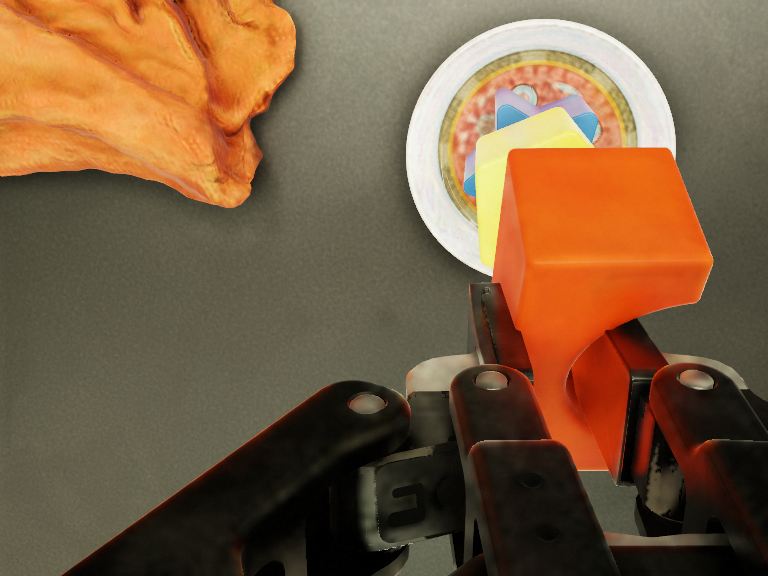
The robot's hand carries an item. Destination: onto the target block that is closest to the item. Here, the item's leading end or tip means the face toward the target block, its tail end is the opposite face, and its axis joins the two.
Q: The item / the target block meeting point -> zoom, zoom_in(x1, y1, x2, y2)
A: zoom_in(328, 90, 768, 530)
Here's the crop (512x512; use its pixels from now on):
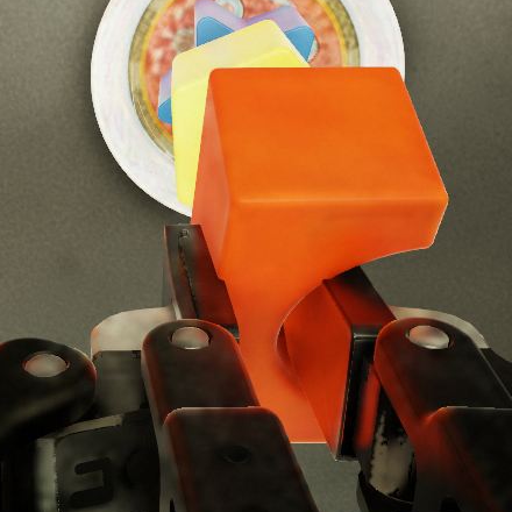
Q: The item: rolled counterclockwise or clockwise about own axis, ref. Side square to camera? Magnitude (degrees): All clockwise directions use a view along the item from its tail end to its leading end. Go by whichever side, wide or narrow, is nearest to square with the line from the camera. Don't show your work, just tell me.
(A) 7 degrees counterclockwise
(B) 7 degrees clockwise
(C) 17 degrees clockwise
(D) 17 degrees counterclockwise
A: C
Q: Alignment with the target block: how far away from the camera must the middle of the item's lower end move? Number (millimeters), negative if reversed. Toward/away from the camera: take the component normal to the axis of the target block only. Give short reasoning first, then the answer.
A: Leading end at (275, 204), target block at (257, 143)
Gap along the axis ≈ 43.6 mm
Pushed straight on, it lands at (260, 140)
Its miss has a component of 2.1 px toward the camera
Scale that way ≈ 4.51 px/mm
Offset = 2.1 / 4.51 = 0.5 mm
Final answer: 0.5
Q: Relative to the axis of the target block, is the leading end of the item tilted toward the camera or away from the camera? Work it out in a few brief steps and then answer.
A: If it were straight, the item would be seen about 19° from end-on
It's seen about 46° from end-on
Its tail end leans 46 - 19 = 27° away from the camera, so its leading end points toward the camera
Final answer: Toward
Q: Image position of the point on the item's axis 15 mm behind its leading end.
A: (289, 269)
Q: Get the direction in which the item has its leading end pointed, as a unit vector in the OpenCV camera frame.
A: [-0.01, -0.72, 0.69]
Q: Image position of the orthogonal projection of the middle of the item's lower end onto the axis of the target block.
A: (272, 208)
